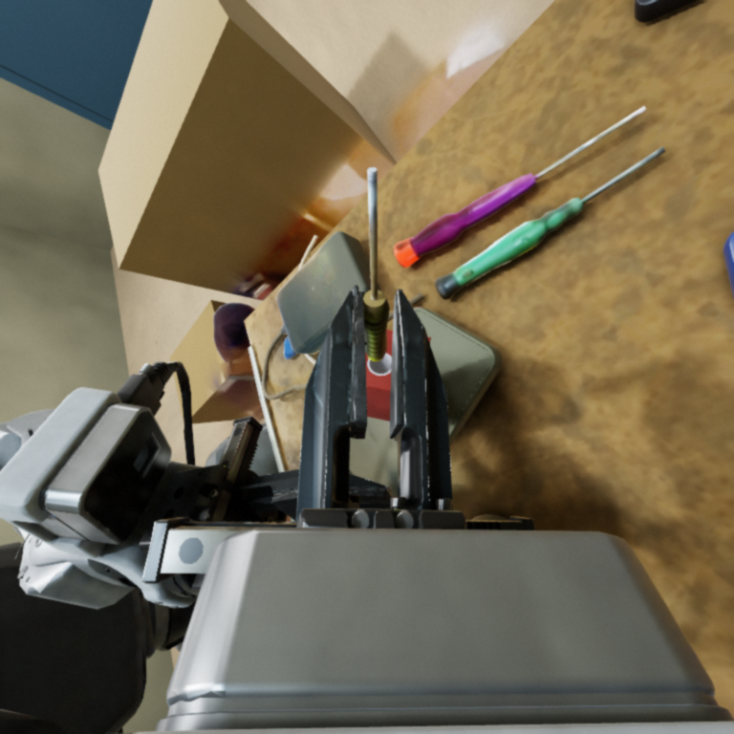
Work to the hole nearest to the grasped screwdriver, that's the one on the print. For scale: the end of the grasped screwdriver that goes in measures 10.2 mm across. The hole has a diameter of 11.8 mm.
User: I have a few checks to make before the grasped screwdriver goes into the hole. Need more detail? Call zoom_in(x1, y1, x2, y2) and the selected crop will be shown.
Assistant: zoom_in(290, 300, 410, 420)
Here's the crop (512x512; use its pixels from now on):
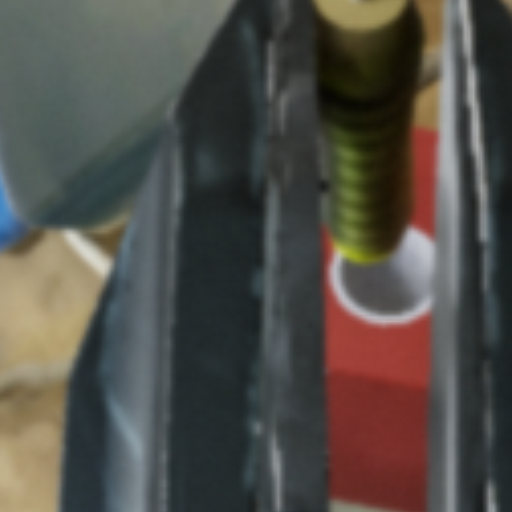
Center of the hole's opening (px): (387, 272)
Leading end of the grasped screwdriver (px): (367, 230)
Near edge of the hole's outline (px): (386, 316)
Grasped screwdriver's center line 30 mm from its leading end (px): (363, 65)
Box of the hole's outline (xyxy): [338, 229, 437, 316]
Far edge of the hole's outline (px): (388, 229)
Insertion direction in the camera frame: [0.02, 0.47, 0.88]
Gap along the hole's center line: 16.4 mm
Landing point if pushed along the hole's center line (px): (366, 300)
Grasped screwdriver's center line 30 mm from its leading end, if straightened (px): (370, 63)
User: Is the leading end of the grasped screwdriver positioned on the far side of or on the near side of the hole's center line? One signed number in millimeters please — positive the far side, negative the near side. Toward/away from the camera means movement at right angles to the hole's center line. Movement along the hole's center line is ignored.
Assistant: -3.8
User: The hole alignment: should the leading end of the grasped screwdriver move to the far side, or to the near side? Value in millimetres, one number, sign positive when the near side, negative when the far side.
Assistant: -3.8
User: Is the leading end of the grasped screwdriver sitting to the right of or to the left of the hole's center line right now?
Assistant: Left
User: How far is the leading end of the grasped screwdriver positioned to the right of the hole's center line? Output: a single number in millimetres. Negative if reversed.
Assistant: -2.4
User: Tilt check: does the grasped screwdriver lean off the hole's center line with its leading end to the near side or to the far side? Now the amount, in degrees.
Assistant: 0°
